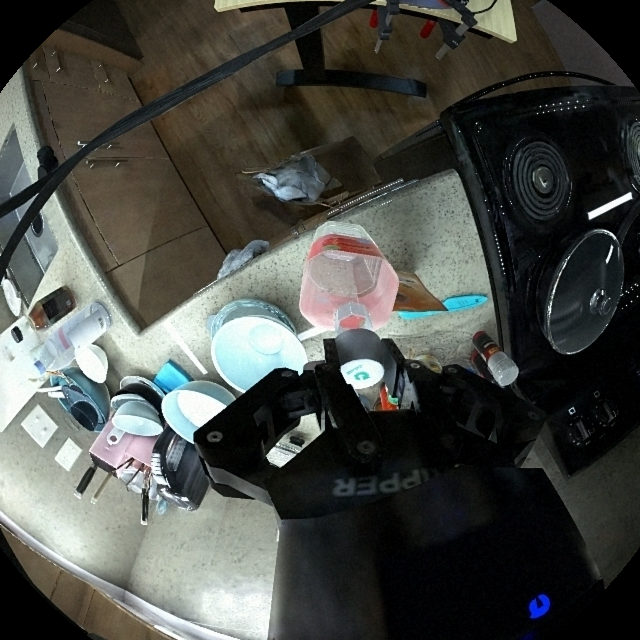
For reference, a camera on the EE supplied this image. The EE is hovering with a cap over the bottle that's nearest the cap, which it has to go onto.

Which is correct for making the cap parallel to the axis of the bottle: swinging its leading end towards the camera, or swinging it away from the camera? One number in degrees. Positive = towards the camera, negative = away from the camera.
-13
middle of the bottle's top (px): [353, 330]
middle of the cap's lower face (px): [356, 346]
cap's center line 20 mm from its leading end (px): [359, 370]
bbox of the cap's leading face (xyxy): [330, 328, 381, 362]
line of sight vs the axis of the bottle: 30 degrees
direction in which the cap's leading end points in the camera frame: [-0.01, -0.65, 0.76]
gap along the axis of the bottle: 20.8 mm
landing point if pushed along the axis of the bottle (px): [353, 330]
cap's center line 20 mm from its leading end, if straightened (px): [358, 365]
